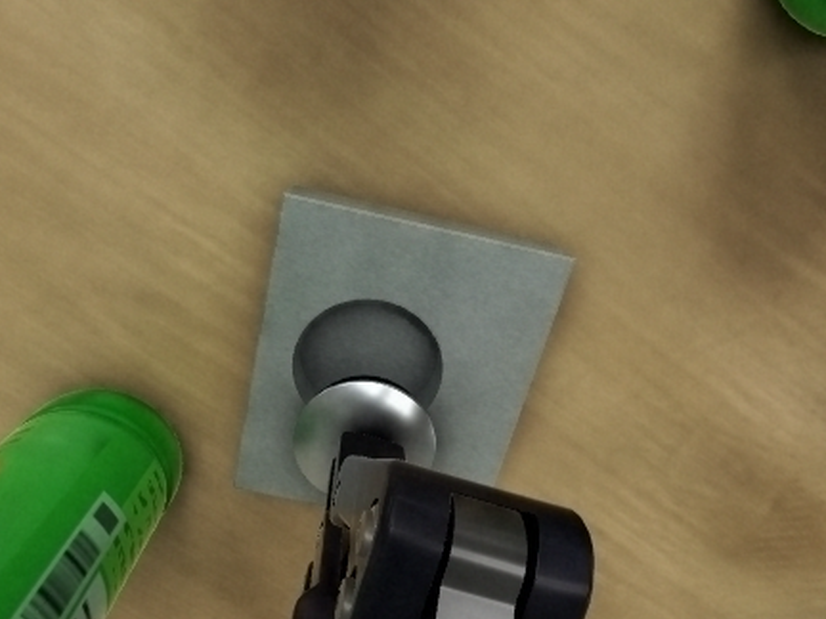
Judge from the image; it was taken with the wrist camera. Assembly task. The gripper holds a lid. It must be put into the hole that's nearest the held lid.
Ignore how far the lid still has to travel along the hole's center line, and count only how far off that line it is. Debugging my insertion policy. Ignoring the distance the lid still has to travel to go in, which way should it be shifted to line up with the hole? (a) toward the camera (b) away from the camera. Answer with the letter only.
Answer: a
